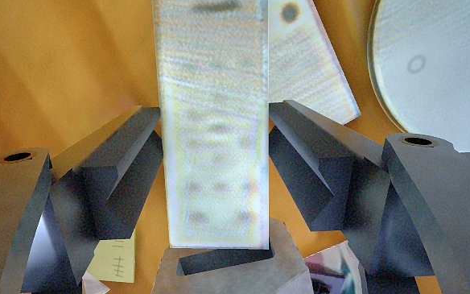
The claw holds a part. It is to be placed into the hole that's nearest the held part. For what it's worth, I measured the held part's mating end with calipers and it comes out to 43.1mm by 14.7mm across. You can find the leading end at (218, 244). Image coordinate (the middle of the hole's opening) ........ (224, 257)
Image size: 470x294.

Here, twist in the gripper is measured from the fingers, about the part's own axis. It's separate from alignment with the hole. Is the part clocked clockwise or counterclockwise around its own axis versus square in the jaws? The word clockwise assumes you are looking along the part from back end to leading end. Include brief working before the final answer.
Across its leading end, its midline runs from (171, 243) to (267, 244)
Square in the fingers, that would run from (170, 246) to (266, 242)
So it's rolled about 6° clockwise
=> clockwise
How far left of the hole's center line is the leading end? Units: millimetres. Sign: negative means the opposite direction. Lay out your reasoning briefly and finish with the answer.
Leading end at (218, 244), hole at (224, 257)
Gap along the axis ≈ 7.3 mm
Pushed straight in, it lands at (223, 258)
Its miss has a component of 1.2 px left
Scale that way ≈ 2.23 px/mm
Offset = 1.2 / 2.23 = 0.5 mm
=> 0.5
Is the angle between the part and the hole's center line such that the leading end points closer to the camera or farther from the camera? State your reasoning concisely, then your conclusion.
If it were straight, the part would be seen about 59° from end-on
It's seen about 65° from end-on
Its back end leans 65 - 59 = 6° farther from the camera, so its leading end points closer to the camera
=> closer
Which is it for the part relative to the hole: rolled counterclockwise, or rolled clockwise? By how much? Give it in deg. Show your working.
Across its leading end, its midline runs from (171, 243) to (267, 244)
Matched to the hole, that would run from (171, 245) to (267, 242)
So it's rolled about 4° clockwise
=> clockwise, 4°
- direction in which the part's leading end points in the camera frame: [0.04, 0.99, 0.13]
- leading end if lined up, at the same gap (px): (220, 243)
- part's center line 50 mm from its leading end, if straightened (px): (187, 136)
